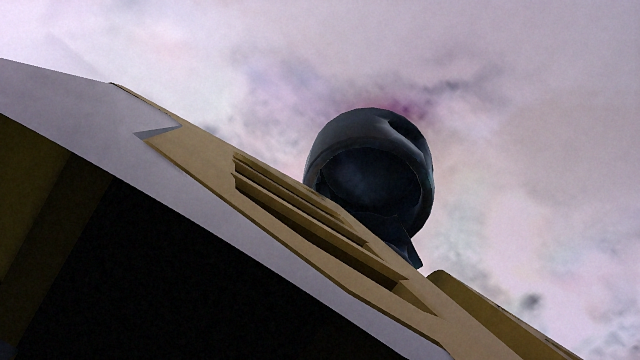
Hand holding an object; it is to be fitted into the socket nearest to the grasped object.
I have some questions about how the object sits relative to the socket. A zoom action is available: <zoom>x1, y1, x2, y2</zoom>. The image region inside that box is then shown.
<zoom>210, 40, 530, 360</zoom>
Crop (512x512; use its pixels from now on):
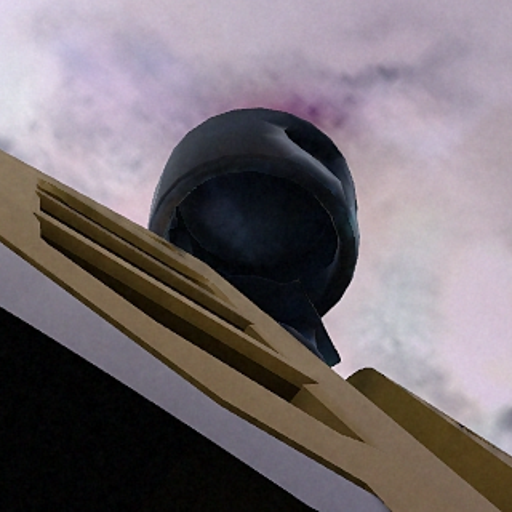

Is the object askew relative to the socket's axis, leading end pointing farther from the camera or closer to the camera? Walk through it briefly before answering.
If it were straight, the object would be seen about 34° from end-on
It's seen about 31° from end-on
Its back end leans 34 - 31 = 3° closer to the camera, so its leading end points farther from the camera
Answer: farther

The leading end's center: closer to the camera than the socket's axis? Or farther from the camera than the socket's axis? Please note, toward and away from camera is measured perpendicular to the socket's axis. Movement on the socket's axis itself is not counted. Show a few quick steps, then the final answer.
Leading end at (243, 349), socket at (250, 253)
Gap along the axis ≈ 1.5 mm
Pushed straight in, it lands at (244, 339)
Its miss has a component of 85.5 px farther from the camera
Scale that way ≈ 11.05 px/mm
Offset = 85.5 / 11.05 = 7.7 mm
Answer: farther

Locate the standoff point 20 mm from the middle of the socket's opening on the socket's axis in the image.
(235, 412)

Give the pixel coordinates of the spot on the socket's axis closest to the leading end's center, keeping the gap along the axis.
(250, 263)

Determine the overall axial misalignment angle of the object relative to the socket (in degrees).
4 degrees
